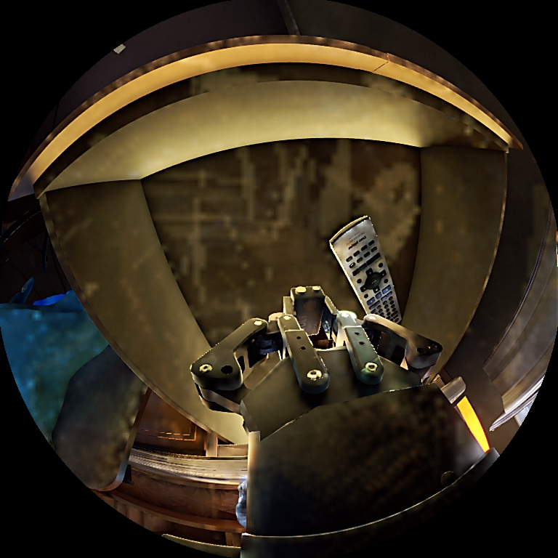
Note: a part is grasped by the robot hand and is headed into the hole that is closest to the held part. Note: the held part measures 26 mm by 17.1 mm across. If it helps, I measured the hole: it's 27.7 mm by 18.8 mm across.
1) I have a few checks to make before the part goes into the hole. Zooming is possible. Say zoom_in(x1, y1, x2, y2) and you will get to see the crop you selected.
zoom_in(260, 280, 360, 380)
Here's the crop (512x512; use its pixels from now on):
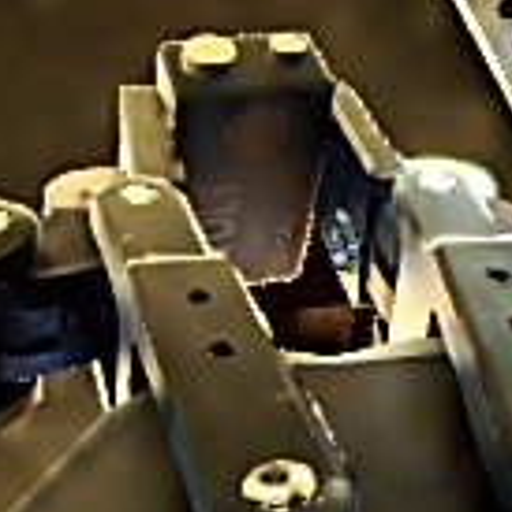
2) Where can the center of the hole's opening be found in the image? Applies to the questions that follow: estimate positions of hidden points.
(305, 344)
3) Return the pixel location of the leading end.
(222, 258)
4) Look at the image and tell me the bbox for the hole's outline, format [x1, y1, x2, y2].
[226, 303, 386, 389]
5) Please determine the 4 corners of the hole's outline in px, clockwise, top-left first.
(226, 318), (355, 303), (386, 370), (248, 389)
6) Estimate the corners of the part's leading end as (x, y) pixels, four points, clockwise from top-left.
(146, 234), (276, 219), (301, 281), (163, 299)
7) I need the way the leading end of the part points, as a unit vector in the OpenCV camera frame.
[-0.01, 0.85, 0.52]
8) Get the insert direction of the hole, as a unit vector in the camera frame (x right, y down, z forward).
[-0.03, 0.88, 0.48]
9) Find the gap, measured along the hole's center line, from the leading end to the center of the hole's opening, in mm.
18.6
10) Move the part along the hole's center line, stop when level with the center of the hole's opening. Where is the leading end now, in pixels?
(212, 324)
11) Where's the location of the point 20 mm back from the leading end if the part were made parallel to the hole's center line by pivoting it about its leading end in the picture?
(235, 175)
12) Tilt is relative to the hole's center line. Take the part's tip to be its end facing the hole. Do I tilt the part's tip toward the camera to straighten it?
Yes.
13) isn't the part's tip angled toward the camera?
no
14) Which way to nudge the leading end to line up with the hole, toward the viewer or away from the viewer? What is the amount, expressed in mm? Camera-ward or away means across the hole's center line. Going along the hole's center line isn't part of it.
0.7 mm toward
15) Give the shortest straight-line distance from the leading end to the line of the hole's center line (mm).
18.8
